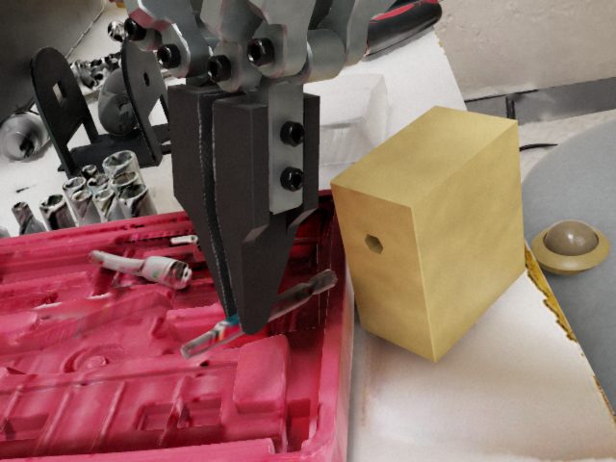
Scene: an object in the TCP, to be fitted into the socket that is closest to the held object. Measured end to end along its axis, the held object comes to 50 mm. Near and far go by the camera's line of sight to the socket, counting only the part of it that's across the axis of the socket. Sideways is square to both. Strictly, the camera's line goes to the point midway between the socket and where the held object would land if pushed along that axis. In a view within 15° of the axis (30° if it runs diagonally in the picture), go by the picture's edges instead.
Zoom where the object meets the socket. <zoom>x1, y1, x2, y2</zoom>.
<zoom>220, 190, 380, 350</zoom>
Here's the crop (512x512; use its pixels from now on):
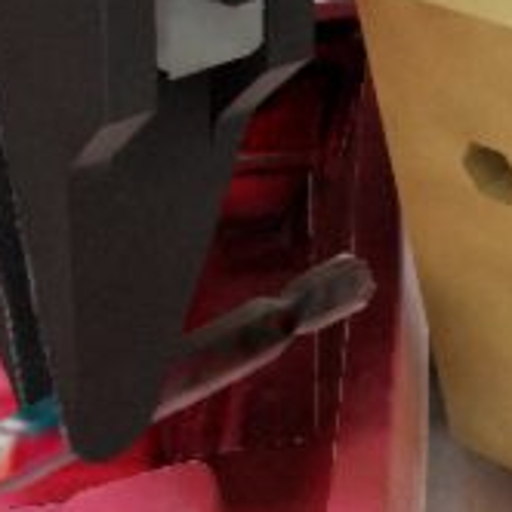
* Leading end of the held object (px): x=358, y=277
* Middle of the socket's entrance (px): x=492, y=174
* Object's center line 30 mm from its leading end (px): x=90, y=412
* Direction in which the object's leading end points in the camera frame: [0.72, -0.31, 0.62]
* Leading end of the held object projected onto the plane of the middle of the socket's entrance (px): x=490, y=170
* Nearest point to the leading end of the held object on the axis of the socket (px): x=360, y=282

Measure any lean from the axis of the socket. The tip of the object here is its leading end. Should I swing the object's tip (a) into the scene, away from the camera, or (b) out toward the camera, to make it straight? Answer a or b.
b

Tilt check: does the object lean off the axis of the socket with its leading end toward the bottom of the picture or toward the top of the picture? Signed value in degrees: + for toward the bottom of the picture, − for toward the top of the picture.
10

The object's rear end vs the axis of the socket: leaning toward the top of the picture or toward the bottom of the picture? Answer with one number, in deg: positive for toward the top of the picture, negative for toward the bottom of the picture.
10
